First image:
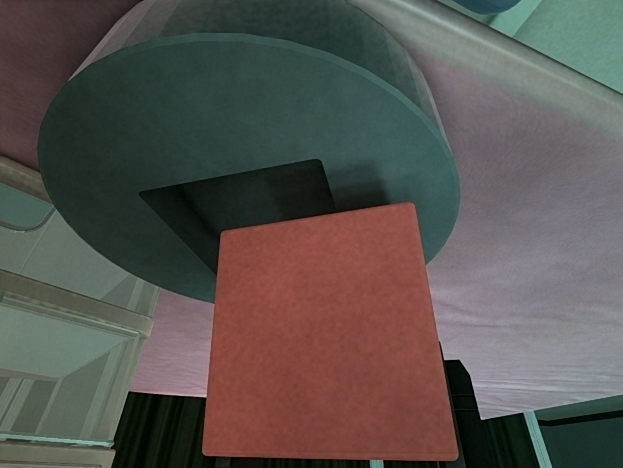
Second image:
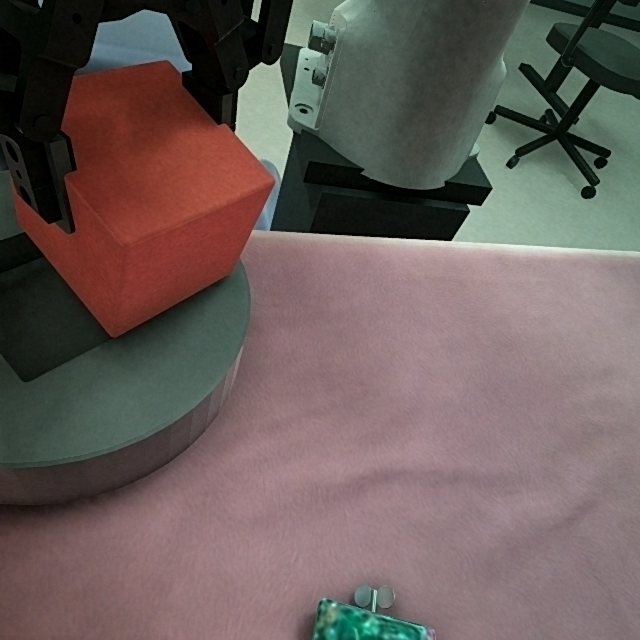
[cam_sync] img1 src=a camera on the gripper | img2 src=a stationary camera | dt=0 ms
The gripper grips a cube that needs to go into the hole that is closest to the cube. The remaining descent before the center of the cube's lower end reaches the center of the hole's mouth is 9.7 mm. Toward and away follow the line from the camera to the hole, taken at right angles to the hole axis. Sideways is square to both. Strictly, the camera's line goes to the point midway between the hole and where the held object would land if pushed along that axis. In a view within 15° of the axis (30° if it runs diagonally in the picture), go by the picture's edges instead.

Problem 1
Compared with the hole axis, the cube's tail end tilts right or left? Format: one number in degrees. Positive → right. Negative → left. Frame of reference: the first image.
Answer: 4
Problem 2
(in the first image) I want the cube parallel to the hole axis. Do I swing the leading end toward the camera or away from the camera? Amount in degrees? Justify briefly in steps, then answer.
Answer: If it were straight, the cube would be seen about 57° from end-on
It's seen about 69° from end-on
Its tail end leans 69 - 57 = 12° away from the camera, so its leading end points toward the camera
So: Away, 12 degrees
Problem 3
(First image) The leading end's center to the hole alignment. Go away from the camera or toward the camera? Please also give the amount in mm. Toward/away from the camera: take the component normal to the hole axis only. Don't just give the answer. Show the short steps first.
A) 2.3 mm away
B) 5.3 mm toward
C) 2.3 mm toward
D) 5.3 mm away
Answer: The first image: leading end at [332, 251], hole at [259, 235]
The second image: leading end at [132, 249], hole at [63, 283]
Let g be the gap along the axis, d the offset away from the first image's camera, and s the offset to the right in the first image
s ≈ 32.4 mm
In the first image it looks 2.6 mm out along the axis: 0.82 g + 0.57 d - 0.07 s = 2.6
In the second image it looks 11.6 mm out along the axis: 0.66 g - 0.75 d + 0.04 s = 11.6
Solving: g = 9.6 mm, d = -5.3 mm
So: D
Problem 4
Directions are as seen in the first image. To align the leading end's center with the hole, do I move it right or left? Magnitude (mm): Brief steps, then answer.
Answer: Leading end at [332, 251], hole at [259, 235]
Gap along the axis ≈ 9.7 mm
Pushed straight in, it lands at [331, 232]
Its miss has a component of 71.5 px right
Scale that way ≈ 2.21 px/mm
Offset = 71.5 / 2.21 = 32.4 mm
So: Left, 32.4 mm
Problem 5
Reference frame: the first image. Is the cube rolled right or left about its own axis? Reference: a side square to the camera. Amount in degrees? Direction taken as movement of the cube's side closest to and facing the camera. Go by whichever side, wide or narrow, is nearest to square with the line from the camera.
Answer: Left, 12 degrees
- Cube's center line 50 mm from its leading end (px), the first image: [339, 376]
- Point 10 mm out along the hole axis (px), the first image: [257, 253]
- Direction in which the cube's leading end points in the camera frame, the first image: [-0.03, -0.91, 0.41]
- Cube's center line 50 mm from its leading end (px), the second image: [144, 177]
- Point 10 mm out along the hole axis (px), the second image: [60, 268]
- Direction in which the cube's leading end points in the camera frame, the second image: [-0.40, 0.45, 0.80]
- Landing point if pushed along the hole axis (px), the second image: [133, 263]
